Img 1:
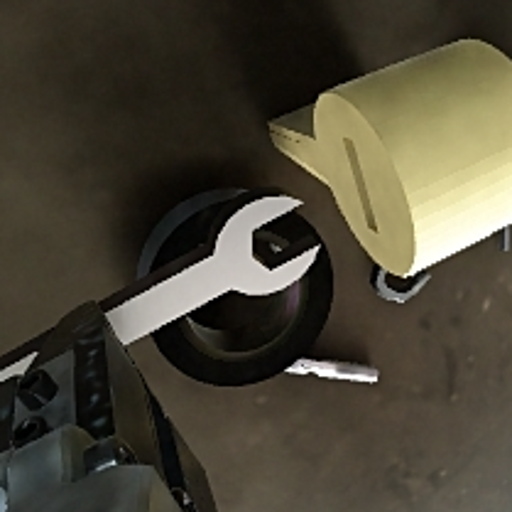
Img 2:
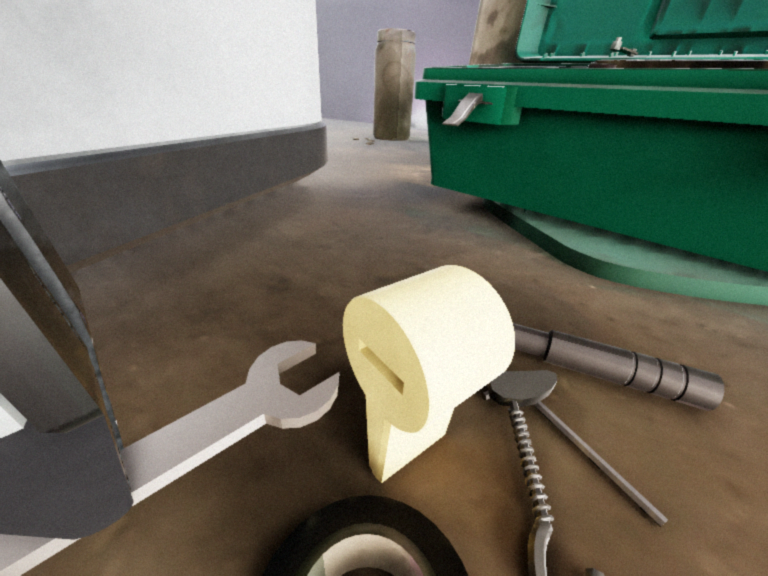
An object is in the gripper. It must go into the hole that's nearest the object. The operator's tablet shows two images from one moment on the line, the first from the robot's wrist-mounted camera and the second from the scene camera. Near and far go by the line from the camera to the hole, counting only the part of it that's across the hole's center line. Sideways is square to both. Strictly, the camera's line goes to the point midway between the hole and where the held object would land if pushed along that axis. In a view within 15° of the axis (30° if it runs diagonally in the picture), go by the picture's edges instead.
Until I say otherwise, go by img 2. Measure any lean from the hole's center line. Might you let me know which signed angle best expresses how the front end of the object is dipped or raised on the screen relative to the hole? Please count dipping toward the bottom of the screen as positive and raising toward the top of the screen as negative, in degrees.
-5°

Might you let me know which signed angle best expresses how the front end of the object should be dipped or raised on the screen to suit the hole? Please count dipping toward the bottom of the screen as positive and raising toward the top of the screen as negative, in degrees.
+5°

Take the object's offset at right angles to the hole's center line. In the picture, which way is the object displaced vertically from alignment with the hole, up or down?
Up

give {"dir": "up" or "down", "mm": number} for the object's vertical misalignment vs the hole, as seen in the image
{"dir": "up", "mm": 7.1}

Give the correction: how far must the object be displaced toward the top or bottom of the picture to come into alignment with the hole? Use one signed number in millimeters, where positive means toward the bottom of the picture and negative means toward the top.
+7.1 mm

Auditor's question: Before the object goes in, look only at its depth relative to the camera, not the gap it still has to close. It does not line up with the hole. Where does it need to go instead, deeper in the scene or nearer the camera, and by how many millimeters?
Deeper in the scene, 5.0 mm

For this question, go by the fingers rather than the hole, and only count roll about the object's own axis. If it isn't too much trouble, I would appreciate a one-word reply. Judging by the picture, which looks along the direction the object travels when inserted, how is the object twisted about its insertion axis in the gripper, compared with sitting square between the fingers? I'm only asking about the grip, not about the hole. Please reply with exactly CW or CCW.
CW

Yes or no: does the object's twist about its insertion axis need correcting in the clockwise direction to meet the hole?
No

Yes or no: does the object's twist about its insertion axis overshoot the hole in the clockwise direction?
Yes
